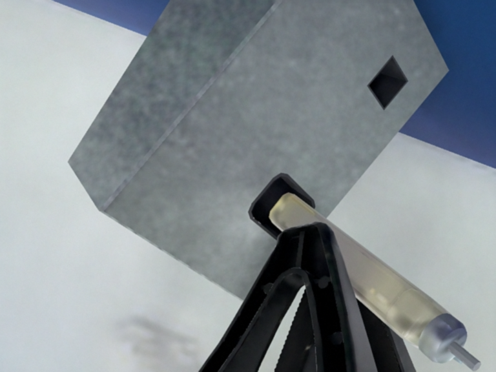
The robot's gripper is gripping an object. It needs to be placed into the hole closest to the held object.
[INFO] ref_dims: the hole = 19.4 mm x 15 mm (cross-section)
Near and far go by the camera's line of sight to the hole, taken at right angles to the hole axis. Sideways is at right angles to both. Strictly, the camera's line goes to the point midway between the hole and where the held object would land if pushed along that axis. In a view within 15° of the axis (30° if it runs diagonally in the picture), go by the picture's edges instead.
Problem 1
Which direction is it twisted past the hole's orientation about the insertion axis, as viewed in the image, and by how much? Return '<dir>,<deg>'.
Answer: counterclockwise,4
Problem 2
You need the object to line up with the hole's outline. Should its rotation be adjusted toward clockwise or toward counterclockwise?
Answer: It should be adjusted toward clockwise.
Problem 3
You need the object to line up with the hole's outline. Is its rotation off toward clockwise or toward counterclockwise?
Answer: It's off toward counterclockwise.
